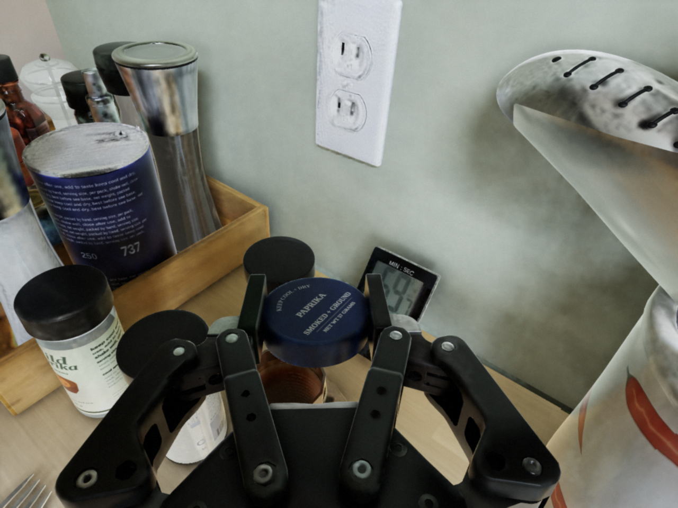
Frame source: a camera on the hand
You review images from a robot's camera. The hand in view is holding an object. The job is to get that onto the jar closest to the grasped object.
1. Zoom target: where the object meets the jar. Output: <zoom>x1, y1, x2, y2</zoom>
<zoom>200, 250, 450, 500</zoom>
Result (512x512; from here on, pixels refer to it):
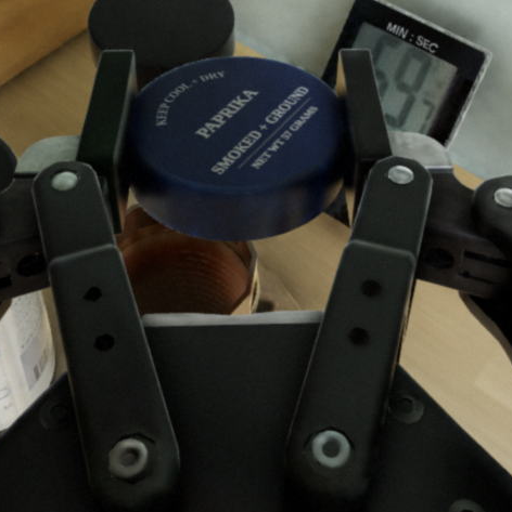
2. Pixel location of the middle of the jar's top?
[174, 261]
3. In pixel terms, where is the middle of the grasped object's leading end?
[236, 162]
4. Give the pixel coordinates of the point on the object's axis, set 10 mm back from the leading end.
[236, 128]
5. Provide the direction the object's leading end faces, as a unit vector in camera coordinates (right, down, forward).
[-0.02, 0.86, 0.51]
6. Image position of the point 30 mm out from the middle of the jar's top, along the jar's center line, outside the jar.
[170, 190]
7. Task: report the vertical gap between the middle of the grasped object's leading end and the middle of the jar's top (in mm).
43 mm
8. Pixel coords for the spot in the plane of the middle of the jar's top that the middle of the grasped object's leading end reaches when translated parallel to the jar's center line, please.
[233, 267]
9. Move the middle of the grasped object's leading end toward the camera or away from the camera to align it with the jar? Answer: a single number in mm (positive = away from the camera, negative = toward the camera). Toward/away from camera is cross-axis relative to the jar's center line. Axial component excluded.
+3
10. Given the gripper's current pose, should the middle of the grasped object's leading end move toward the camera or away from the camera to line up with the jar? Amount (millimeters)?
Away, 3 mm
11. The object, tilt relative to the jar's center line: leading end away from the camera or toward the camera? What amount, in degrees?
Toward, 10°
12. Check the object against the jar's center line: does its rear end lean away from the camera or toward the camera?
Away
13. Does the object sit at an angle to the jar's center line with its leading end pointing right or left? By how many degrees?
Right, 1°
